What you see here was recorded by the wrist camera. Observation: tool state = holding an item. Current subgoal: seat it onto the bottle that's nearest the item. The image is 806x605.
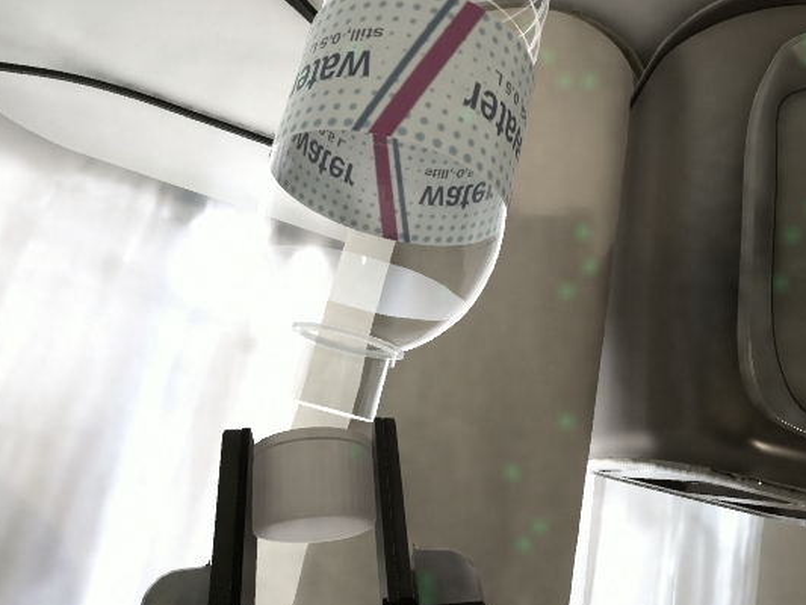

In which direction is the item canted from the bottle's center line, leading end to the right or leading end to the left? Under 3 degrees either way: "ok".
left
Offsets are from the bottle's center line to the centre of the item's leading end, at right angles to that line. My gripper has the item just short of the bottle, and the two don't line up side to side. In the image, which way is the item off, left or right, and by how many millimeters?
Left, 1.3 mm
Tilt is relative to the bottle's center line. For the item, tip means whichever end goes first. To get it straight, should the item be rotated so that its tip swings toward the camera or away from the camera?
Toward the camera
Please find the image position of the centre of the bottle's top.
(328, 410)
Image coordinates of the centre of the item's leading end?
(312, 449)
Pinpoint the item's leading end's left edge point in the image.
(252, 450)
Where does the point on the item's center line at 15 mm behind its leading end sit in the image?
(314, 515)
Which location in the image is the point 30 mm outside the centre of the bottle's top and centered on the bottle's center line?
(293, 539)
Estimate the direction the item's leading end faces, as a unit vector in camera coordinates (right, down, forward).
[-0.09, -0.84, 0.54]
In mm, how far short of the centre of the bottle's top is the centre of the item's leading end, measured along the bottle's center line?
9.5 mm
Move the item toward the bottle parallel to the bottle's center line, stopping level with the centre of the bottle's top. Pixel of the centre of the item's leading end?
(323, 408)
